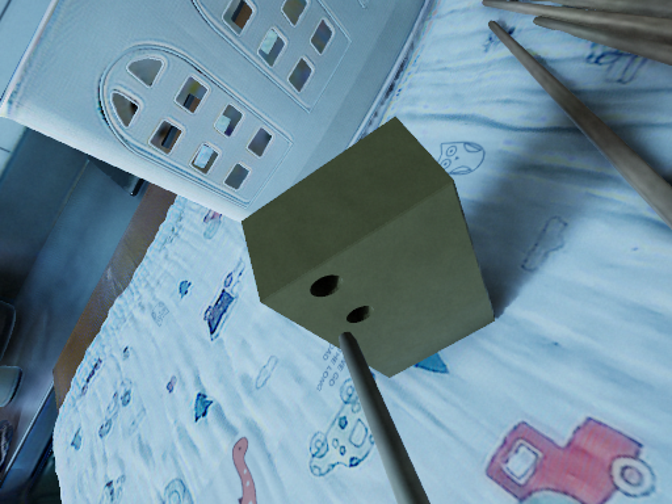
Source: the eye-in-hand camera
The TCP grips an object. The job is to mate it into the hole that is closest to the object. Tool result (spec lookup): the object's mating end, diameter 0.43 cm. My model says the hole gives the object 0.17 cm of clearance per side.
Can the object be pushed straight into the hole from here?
Not yet. Tilt the object's back end 3 deg to the far side, pivoting on its leading end. Then guide it straight in.

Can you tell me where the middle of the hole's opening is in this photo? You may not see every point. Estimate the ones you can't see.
x=326, y=286

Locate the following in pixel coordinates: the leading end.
x=344, y=335

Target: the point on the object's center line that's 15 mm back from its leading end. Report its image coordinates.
x=374, y=407

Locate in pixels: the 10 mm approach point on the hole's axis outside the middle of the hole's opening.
x=341, y=324

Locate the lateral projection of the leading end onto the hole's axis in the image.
x=345, y=333

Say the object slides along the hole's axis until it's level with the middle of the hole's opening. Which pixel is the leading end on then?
x=326, y=288

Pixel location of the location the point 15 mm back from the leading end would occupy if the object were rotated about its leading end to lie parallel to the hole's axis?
x=374, y=408

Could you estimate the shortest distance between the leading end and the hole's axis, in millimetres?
0.8
